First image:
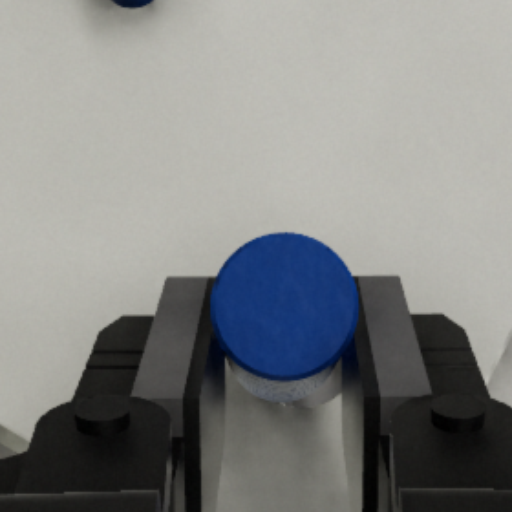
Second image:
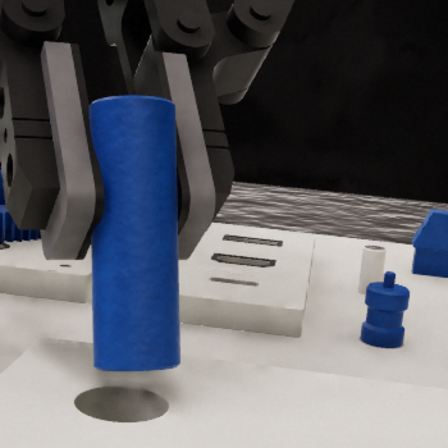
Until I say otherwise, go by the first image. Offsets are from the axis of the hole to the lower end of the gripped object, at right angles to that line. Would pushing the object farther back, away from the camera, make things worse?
No
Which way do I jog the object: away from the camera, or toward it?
away
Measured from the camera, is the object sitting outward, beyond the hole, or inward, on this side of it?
Inward
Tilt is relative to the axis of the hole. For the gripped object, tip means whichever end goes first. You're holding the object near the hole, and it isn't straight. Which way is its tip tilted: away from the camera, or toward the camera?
away
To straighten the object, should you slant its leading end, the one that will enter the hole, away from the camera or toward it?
toward
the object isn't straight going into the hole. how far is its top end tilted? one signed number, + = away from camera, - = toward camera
-16°
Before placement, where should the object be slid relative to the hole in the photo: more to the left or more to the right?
It should be slid more to the right.
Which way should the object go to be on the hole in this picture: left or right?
right
